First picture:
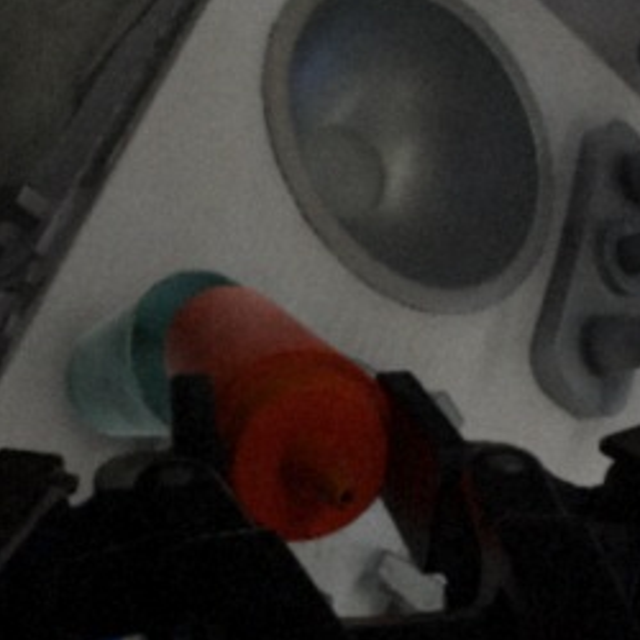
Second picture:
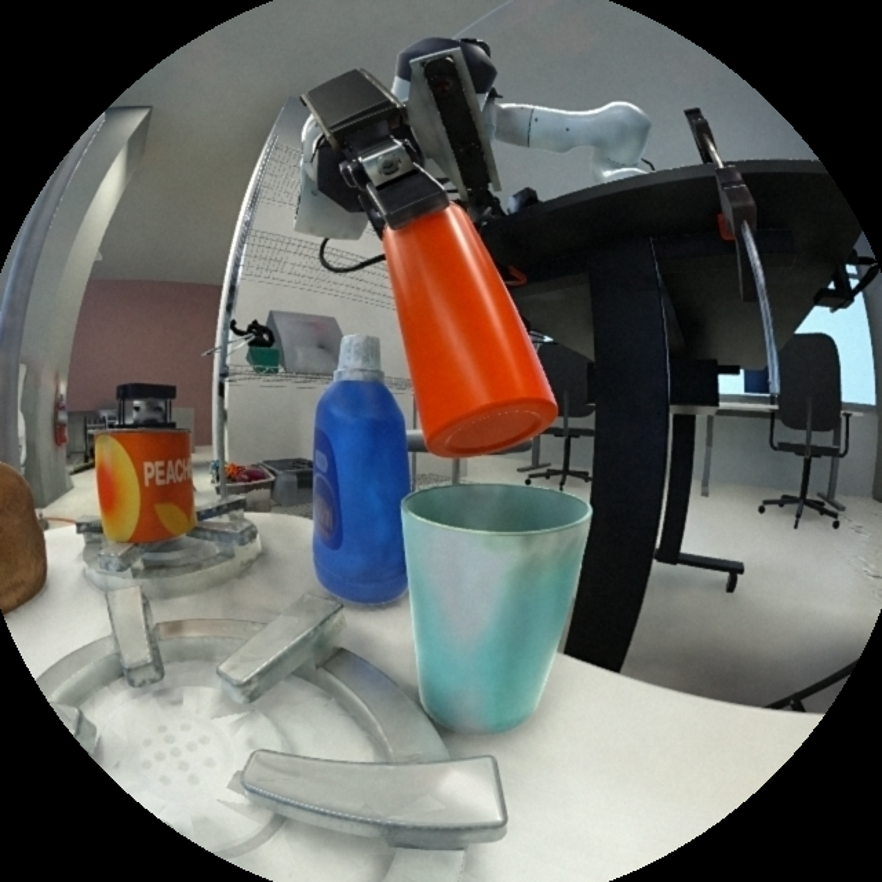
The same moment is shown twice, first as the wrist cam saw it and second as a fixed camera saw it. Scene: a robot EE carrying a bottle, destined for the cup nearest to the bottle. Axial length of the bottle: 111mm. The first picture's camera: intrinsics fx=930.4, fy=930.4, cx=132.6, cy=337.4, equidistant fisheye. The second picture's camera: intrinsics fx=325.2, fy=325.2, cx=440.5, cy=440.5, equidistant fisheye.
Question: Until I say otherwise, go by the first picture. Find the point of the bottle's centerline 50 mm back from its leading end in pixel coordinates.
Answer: (265, 399)
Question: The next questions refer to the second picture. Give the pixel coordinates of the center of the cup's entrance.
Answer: (497, 501)
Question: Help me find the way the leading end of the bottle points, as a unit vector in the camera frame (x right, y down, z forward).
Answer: [0.22, 0.92, -0.34]
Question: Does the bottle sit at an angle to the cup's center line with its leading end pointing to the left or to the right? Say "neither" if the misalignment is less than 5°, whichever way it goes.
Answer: Right
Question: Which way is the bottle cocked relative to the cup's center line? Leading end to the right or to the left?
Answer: Right
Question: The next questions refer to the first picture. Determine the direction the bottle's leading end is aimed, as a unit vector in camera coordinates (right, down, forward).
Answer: [-0.06, -0.19, 0.98]
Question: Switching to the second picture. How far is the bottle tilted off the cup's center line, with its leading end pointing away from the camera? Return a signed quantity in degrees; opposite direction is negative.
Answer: -21.7
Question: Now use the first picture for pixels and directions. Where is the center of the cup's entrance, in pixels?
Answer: (205, 352)
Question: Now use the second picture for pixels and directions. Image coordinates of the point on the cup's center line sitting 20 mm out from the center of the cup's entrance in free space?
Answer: (500, 420)
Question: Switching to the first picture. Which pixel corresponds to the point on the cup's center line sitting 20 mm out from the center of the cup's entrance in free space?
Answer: (240, 342)
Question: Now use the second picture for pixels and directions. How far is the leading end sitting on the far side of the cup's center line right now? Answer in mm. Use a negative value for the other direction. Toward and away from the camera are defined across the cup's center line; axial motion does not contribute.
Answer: +1.8
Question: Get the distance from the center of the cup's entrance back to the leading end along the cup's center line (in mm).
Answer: 16.3 mm
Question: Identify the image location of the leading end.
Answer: (494, 435)
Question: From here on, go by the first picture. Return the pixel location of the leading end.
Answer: (228, 350)
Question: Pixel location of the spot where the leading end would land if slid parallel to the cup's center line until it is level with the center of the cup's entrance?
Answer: (200, 358)
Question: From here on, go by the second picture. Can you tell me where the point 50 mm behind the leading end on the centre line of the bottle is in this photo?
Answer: (448, 292)
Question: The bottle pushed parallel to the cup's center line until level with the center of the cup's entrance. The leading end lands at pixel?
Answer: (491, 499)
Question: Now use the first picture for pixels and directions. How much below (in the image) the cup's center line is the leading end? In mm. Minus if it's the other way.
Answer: +1.1
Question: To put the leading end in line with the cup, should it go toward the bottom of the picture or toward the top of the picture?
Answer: Up
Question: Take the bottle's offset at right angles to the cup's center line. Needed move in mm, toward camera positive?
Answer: -2.0 mm
